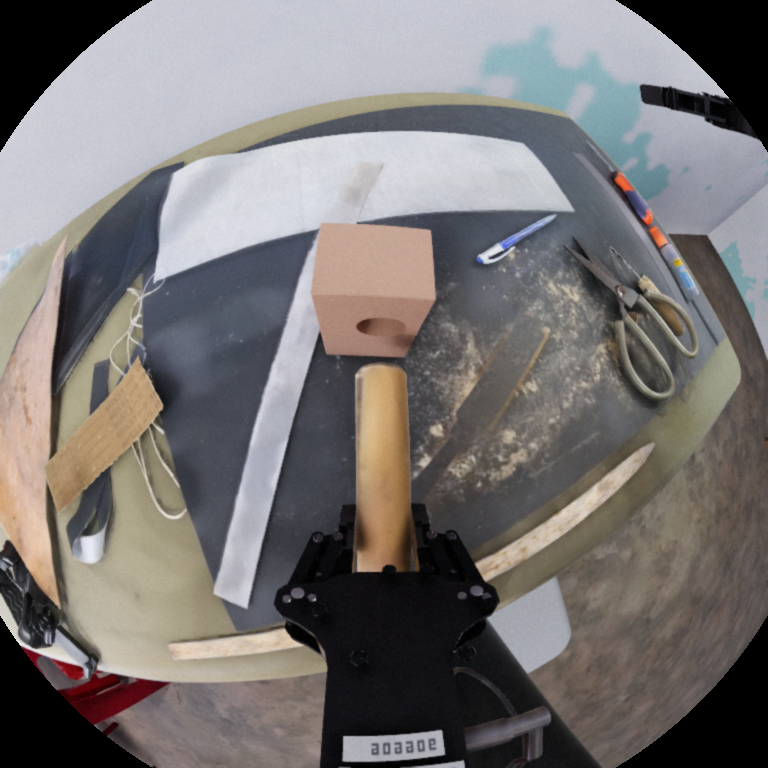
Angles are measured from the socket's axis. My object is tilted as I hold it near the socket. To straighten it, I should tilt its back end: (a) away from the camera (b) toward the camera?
a
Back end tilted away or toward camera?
toward
